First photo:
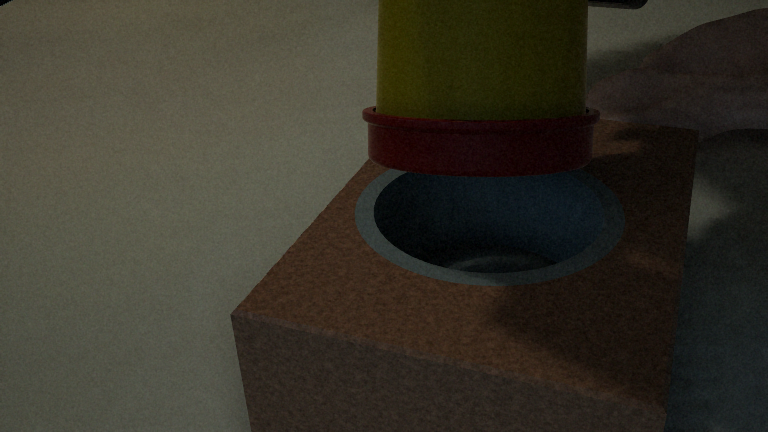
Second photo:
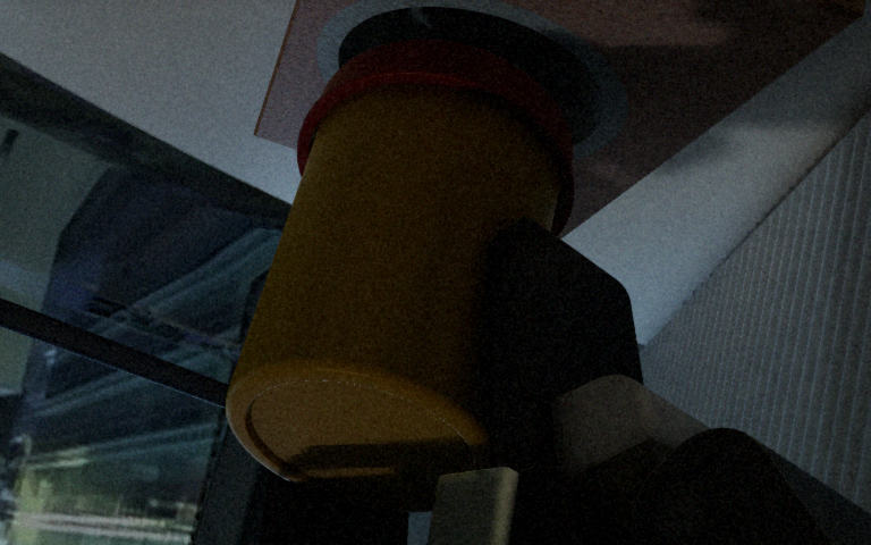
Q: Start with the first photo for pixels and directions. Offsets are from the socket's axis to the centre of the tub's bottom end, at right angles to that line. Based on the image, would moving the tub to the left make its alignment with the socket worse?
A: Yes
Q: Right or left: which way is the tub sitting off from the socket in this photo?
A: left
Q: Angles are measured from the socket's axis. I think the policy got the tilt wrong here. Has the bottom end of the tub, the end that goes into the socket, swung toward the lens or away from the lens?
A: toward
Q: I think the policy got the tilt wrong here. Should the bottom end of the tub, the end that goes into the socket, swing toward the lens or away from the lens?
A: away
